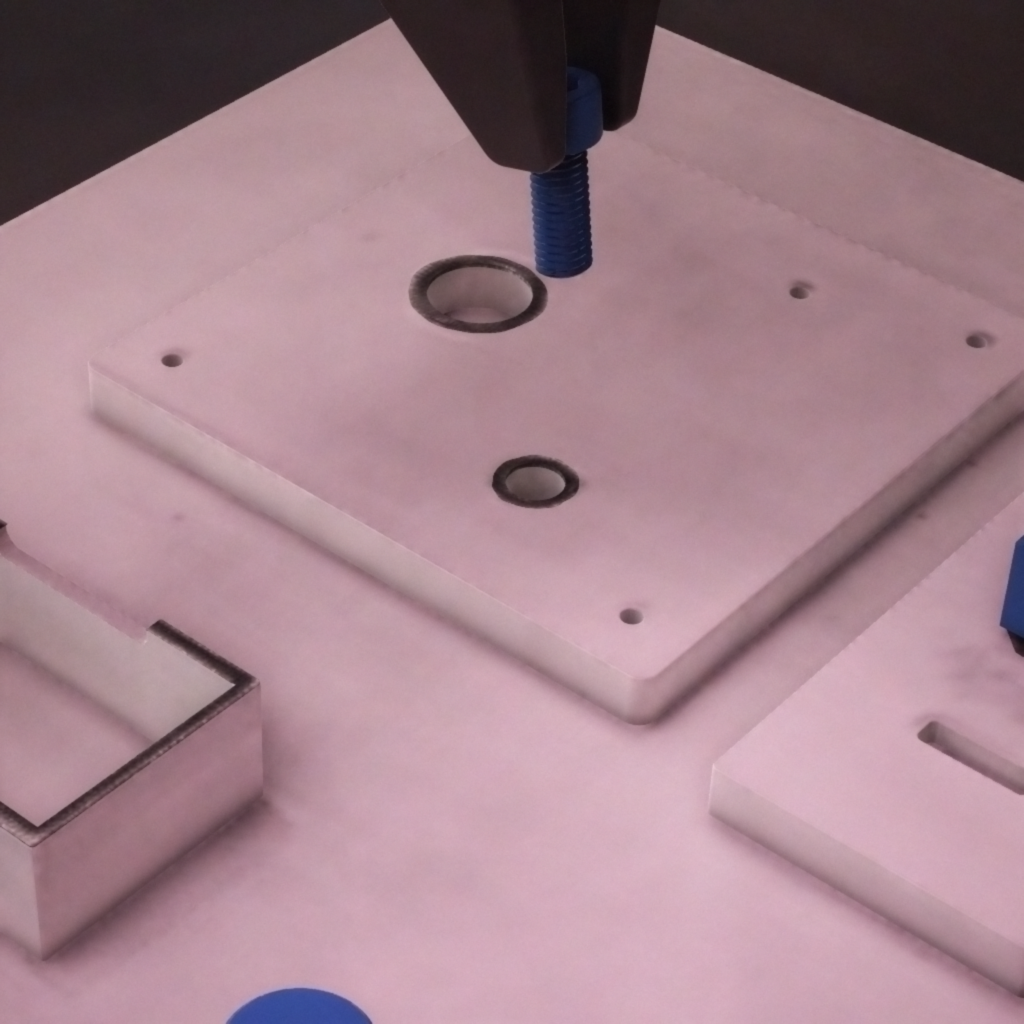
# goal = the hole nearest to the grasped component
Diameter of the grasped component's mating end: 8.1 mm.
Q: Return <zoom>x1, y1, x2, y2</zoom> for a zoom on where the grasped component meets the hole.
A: <zoom>280, 50, 830, 600</zoom>
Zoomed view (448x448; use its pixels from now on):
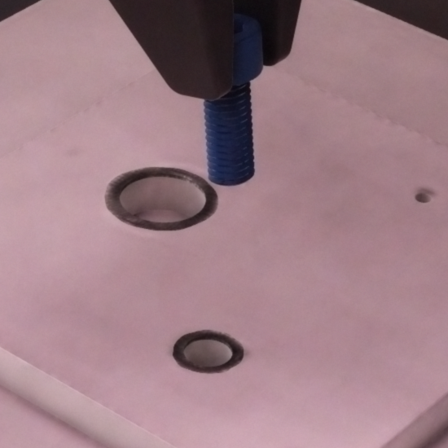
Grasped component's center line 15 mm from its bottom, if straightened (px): (236, 102)
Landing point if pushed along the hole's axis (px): (222, 331)
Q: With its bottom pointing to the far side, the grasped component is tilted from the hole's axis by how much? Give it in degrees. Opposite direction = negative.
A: -5
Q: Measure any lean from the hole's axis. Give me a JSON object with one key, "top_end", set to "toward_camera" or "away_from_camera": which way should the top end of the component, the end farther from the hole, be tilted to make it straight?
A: {"top_end": "toward_camera"}
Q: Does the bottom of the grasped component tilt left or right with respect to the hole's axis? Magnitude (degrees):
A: Right, 6°
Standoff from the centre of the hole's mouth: 34.2 mm
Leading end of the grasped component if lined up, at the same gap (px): (216, 194)
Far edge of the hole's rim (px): (208, 336)
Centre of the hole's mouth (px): (208, 351)
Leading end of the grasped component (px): (231, 175)
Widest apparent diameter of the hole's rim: 49 px
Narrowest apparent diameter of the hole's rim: 30 px
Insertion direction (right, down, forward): [-0.04, 0.78, 0.63]
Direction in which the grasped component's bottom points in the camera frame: [0.06, 0.84, 0.55]
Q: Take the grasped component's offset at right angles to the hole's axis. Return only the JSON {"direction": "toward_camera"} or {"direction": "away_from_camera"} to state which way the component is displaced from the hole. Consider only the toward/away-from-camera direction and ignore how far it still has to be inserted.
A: {"direction": "away_from_camera"}
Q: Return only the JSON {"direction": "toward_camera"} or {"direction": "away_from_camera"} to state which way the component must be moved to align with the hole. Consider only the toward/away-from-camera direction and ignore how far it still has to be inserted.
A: {"direction": "toward_camera"}
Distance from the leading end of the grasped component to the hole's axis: 6.5 mm
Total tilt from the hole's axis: 8°
